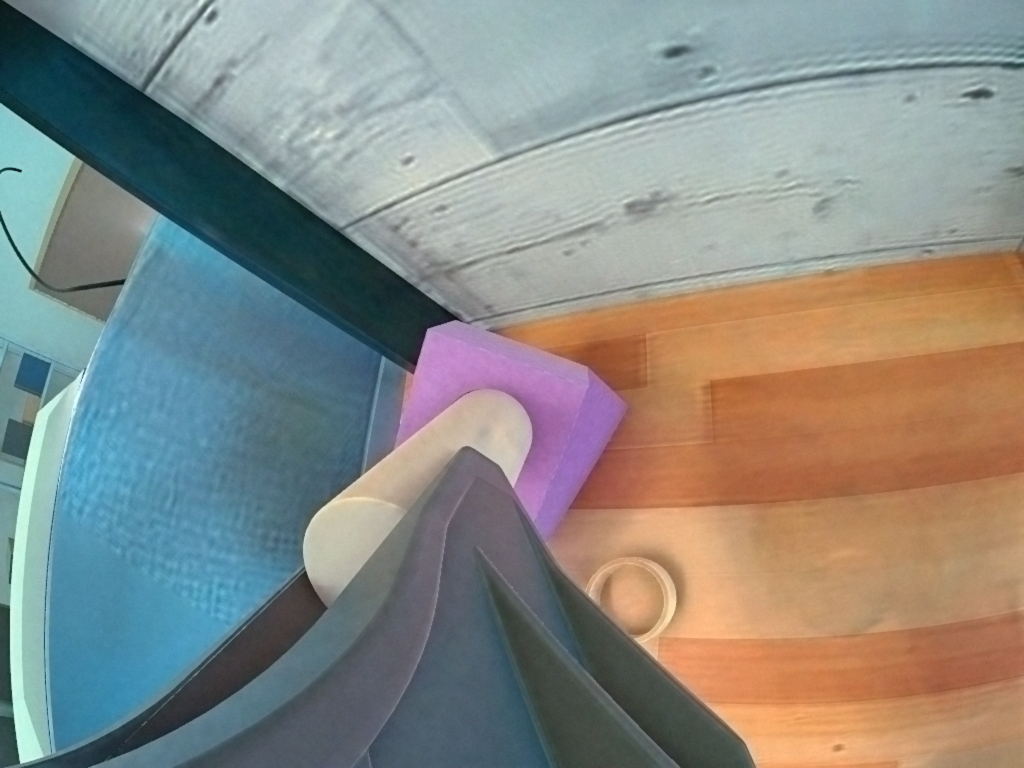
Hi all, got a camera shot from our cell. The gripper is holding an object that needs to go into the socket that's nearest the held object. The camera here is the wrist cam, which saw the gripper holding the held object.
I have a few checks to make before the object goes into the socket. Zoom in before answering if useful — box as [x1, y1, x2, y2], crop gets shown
[370, 330, 550, 510]
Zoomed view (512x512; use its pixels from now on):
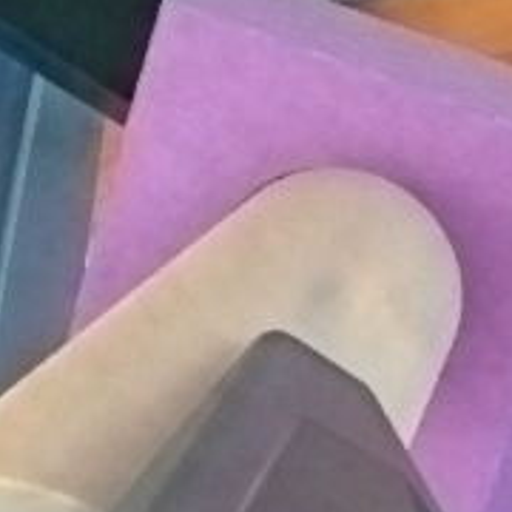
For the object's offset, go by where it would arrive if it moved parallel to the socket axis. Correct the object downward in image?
Yes
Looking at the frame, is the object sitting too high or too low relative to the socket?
Too high
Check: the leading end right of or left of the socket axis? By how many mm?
Right, 1.3 mm
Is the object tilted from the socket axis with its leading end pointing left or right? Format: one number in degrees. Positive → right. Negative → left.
+1
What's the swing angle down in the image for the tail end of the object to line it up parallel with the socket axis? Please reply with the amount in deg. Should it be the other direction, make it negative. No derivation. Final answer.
+1
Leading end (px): (338, 289)
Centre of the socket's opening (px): (330, 292)
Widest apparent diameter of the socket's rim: 255 px
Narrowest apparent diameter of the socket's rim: 237 px
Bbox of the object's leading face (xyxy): [217, 166, 462, 407]
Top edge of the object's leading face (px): (337, 166)
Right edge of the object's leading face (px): (462, 295)
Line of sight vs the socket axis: 21 degrees
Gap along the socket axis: 2.0 mm
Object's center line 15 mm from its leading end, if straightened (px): (312, 331)
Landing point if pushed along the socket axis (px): (341, 284)
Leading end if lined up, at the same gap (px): (326, 297)
